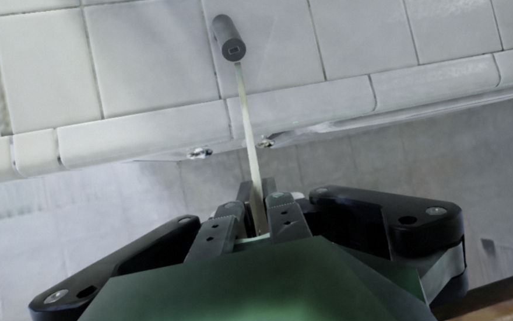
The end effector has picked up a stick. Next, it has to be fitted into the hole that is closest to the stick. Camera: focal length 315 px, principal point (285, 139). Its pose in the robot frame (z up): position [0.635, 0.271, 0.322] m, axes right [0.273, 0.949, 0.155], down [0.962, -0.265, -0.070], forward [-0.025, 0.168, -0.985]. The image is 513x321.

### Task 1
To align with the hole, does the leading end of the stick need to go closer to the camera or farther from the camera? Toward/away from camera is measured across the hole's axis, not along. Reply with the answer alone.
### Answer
closer

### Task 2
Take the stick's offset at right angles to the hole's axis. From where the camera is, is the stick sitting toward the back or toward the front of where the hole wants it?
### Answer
back

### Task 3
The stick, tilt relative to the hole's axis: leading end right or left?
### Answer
right

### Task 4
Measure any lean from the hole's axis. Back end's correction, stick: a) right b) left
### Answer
a

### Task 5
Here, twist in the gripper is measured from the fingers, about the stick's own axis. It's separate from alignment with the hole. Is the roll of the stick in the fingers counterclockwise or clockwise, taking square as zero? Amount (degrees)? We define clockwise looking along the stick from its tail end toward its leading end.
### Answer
Unclear from this view: probably between 15° clockwise and 25° counterclockwise. A closer look or another angle would help.

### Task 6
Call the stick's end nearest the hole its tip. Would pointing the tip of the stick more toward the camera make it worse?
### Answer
Yes

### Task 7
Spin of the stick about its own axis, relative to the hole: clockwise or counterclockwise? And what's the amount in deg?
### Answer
Can't tell exactly from this view: somewhere between 36° clockwise and 5° counterclockwise. I'd look again from closer, or from another side.

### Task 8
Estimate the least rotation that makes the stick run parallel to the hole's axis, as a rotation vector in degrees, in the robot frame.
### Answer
[-5, -7, 5]

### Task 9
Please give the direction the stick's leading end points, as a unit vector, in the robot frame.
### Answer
[-0.76, 0.12, -0.63]

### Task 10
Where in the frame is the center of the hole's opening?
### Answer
(234, 50)

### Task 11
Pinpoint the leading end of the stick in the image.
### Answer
(237, 63)

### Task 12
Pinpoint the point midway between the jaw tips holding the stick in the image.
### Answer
(260, 196)

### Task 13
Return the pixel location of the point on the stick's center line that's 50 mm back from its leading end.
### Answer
(243, 102)

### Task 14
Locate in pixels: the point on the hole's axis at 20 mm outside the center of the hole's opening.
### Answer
(238, 60)

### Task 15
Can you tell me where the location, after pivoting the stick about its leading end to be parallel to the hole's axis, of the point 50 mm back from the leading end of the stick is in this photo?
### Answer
(250, 93)

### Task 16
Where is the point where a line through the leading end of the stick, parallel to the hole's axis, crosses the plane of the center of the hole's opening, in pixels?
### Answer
(236, 60)

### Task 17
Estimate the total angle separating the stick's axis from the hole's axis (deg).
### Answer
10°
